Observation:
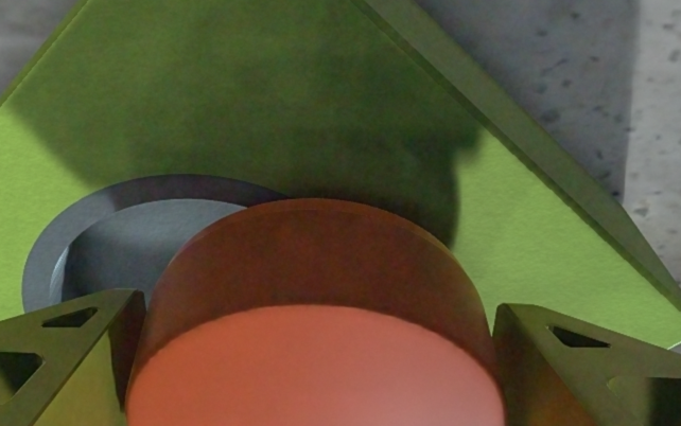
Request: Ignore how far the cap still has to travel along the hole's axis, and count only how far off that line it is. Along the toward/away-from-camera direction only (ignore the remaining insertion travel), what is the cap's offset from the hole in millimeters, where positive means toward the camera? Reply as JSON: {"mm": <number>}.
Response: {"mm": 7.9}

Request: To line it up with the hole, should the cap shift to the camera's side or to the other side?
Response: the other side

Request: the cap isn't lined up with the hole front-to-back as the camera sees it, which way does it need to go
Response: back, away from the camera

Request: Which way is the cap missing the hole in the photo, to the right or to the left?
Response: It's missing it to the right.

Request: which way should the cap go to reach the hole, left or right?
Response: left
